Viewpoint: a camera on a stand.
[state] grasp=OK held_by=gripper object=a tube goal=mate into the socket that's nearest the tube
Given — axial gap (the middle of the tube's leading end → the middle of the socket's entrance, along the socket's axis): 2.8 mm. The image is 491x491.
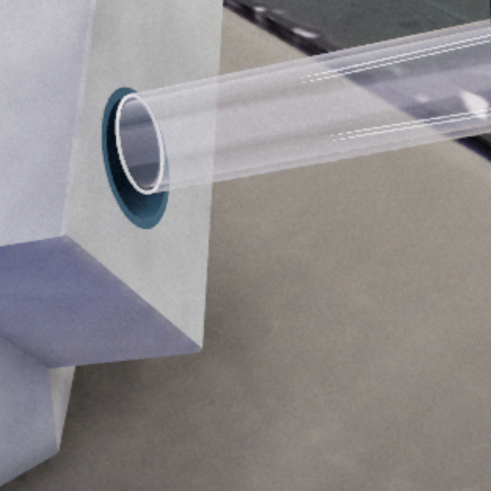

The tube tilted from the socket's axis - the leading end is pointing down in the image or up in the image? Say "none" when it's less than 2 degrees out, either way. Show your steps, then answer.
Leading end at [139, 144]
30 mm back along its center line: [385, 96]
If it were straight, that would be at [384, 96]
The difference has a component of 0.0 px down in the image
At about 9.25 px/mm, that's 0.0 / 9.25 = 0.0 mm
Its tail end leans asin(0.0 / 30) = 0° that way
Final answer: none
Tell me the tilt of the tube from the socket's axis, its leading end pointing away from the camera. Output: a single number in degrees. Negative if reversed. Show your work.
Leading end at [139, 144]
30 mm back along its center line: [385, 96]
If it were straight, that would be at [384, 96]
The difference has a component of 1.2 px away from the camera
At about 2.28 px/mm, that's 1.2 / 2.28 = 0.5 mm
Its tail end leans asin(0.5 / 30) = 1° that way, so its leading end points toward the camera
Final answer: -1
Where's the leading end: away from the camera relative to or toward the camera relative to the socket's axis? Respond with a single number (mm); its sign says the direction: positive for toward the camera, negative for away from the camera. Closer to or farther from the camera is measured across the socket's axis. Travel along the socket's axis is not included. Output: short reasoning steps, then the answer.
Leading end at [139, 144], socket at [137, 157]
Gap along the axis ≈ 2.8 mm
Pushed straight in, it lands at [118, 148]
Its miss has a component of 16.3 px toward the camera
Scale that way ≈ 3.68 px/mm
Offset = 16.3 / 3.68 = 4.4 mm
Final answer: 4.4
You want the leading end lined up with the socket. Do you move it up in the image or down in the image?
Down
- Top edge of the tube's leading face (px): [129, 94]
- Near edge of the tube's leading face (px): [117, 148]
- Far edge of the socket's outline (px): [162, 152]
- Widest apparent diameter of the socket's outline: 124 px
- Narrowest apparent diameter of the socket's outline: 55 px
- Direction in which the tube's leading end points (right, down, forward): [-0.89, 0.17, 0.41]
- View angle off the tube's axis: 65 degrees
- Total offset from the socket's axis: 4.7 mm
